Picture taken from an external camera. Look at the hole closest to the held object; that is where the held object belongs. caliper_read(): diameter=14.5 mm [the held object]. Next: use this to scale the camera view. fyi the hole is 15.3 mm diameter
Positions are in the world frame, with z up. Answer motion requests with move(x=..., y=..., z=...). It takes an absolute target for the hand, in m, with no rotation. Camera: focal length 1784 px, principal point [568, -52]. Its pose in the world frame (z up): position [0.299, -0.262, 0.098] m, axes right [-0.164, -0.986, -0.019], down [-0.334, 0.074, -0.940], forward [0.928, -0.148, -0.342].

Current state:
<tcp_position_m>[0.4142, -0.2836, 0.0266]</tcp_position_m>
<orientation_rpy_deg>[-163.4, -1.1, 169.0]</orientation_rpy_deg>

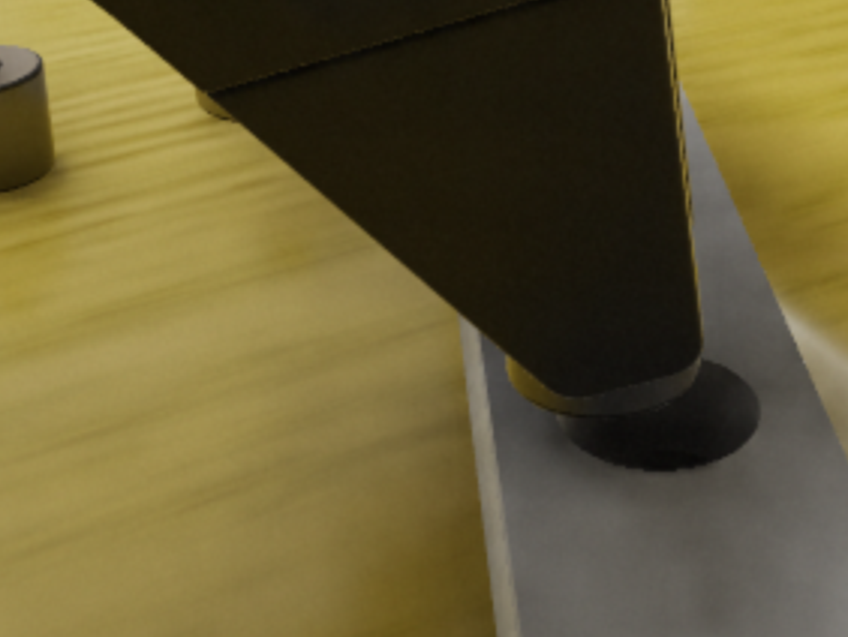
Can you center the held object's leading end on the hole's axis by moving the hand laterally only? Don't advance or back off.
move(x=0.4120, y=-0.2874, z=0.0266)
